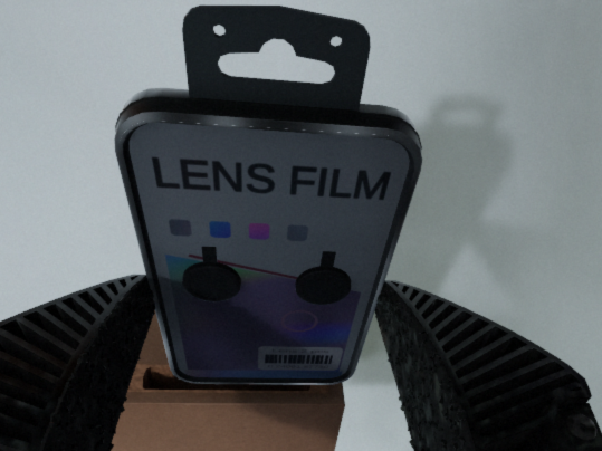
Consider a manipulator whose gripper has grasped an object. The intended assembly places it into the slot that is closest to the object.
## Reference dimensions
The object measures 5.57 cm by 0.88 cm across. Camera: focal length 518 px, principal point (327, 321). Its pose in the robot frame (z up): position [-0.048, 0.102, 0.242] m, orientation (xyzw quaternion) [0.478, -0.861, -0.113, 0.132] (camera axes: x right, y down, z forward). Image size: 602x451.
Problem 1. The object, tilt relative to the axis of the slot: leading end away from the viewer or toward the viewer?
away
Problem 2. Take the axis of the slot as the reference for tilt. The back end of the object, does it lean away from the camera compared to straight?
No
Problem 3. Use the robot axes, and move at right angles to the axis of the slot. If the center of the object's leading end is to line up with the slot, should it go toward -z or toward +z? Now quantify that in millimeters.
-z, 7.8 mm
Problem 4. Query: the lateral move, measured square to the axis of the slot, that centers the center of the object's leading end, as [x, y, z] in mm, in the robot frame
[9.8, 7.3, -7.8]
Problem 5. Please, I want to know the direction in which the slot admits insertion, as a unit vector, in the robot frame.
[-0.74, 0.51, -0.44]
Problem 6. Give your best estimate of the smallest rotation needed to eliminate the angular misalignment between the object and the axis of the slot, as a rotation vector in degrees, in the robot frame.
[6, 8, 0]
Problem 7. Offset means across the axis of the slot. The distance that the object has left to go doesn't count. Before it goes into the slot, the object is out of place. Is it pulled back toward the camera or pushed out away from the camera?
Pulled back
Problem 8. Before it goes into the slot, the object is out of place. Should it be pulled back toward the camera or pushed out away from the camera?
Pushed out
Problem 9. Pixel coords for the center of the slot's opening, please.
(228, 378)
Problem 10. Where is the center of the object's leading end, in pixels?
(264, 374)
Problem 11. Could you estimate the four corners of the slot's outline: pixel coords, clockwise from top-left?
(145, 366), (310, 369), (311, 390), (140, 389)
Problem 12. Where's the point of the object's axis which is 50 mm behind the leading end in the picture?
(268, 270)
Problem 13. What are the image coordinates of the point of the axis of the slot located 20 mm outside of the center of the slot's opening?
(227, 338)
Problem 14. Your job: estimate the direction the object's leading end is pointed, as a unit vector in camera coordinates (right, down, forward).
[-0.12, 0.57, 0.81]
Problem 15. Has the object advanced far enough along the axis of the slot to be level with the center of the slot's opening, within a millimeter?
no
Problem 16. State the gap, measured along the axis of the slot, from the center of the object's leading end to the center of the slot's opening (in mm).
13.3 mm
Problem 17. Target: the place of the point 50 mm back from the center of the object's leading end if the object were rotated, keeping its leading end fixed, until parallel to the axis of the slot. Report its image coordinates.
(270, 245)
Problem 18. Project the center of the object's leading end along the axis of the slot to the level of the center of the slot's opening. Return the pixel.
(262, 399)
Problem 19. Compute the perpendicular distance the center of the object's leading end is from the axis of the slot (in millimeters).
14.5 mm
